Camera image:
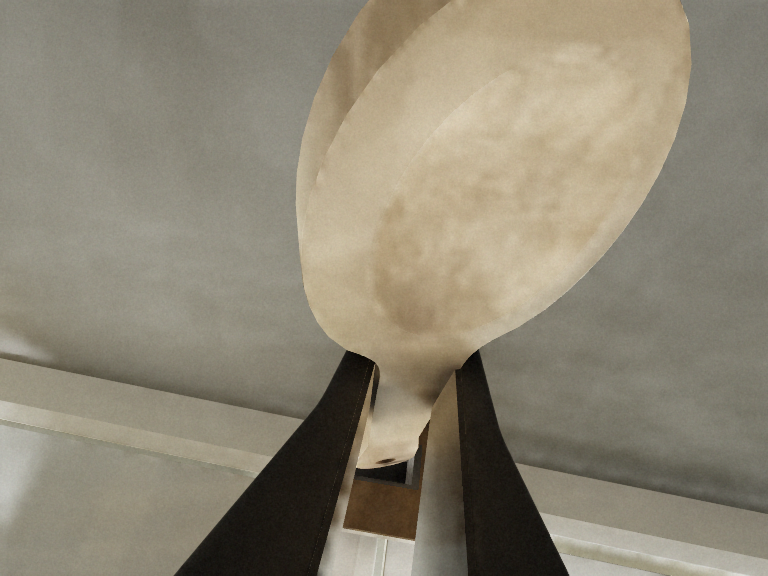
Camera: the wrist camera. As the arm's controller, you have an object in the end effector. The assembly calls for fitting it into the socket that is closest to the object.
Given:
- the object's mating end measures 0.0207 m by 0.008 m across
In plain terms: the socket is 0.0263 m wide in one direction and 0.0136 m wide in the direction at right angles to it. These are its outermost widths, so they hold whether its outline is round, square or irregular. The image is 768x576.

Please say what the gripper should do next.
Roll the object 19° clockwise, as seen from its tail end. Then guide it straight in.
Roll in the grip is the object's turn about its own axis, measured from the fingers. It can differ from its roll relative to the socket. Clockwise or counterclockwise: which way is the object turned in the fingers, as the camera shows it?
counterclockwise
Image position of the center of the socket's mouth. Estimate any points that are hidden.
(380,460)
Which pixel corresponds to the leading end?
(381,455)
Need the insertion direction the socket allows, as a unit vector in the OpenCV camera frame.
[-0.05, 0.56, 0.83]
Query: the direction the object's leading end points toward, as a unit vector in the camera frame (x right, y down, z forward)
[-0.07, 0.56, 0.83]
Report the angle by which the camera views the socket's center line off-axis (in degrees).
10
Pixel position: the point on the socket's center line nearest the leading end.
(381,454)
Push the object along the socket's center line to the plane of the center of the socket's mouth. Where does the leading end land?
(380,460)
